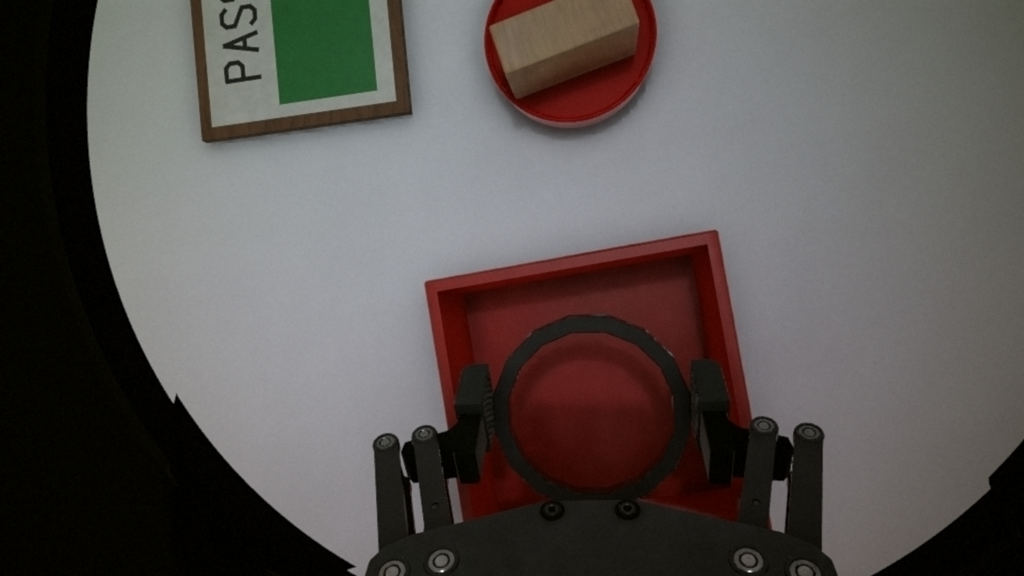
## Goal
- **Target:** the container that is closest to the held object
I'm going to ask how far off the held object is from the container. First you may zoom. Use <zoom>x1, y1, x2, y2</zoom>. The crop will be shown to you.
<zoom>290, 46, 820, 576</zoom>
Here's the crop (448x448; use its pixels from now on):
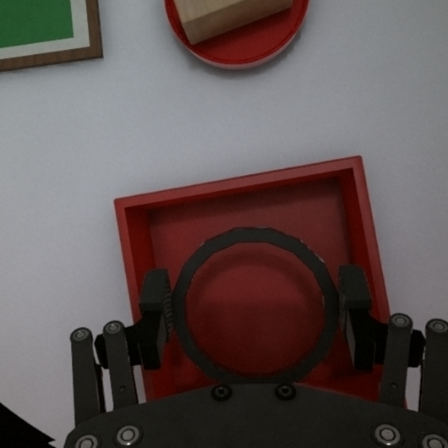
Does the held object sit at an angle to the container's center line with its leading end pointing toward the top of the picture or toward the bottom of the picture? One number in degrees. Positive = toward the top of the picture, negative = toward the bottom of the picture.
6
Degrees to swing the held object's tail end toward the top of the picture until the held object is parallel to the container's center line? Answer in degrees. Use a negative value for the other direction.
6
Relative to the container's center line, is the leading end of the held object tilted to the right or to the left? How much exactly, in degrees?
1° left
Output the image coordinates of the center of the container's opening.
[255, 302]
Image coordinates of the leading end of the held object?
[254, 306]
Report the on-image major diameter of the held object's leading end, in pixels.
166
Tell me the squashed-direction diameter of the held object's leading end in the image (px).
157
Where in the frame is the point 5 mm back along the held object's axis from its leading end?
[253, 310]
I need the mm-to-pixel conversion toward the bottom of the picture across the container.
2.8
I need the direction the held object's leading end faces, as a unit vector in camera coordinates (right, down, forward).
[0.12, -0.08, 0.99]
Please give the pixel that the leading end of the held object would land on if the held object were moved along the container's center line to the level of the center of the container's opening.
[254, 303]
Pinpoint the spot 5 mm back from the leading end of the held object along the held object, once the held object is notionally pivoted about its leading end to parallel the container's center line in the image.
[253, 309]
